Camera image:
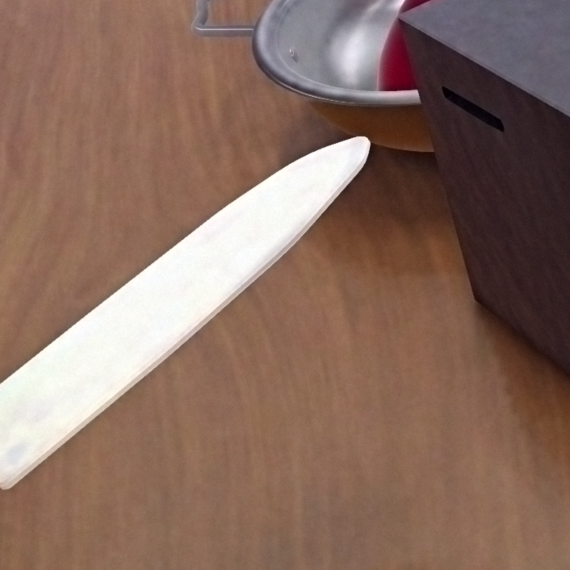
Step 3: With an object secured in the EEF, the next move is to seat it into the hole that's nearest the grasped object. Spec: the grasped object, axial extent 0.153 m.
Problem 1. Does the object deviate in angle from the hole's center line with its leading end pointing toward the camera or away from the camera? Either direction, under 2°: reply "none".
Toward

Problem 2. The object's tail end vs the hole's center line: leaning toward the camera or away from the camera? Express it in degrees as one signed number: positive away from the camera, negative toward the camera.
8

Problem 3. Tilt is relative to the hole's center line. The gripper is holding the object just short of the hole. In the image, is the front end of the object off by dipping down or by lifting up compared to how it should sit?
up

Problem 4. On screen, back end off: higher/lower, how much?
Lower, 13°

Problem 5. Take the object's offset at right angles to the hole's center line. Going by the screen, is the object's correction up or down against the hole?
The correction is down on the screen.

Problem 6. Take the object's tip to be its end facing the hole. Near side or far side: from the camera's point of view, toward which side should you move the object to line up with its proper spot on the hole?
Far side

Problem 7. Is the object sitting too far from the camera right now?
No

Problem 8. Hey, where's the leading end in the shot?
[368, 139]

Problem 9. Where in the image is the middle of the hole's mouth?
[472, 108]

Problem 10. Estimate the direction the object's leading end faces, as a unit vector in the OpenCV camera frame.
[0.77, -0.62, 0.12]

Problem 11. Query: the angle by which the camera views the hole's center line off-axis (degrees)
69°

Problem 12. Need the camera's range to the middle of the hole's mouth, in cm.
36.6 cm

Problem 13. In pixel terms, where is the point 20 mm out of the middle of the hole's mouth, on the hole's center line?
[377, 154]

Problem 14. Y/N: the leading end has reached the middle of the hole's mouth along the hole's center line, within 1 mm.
No

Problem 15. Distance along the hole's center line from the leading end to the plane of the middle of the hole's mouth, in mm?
25 mm

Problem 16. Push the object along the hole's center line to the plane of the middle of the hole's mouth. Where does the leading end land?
[493, 80]

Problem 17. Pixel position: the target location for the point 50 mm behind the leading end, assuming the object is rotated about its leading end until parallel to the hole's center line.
[105, 263]
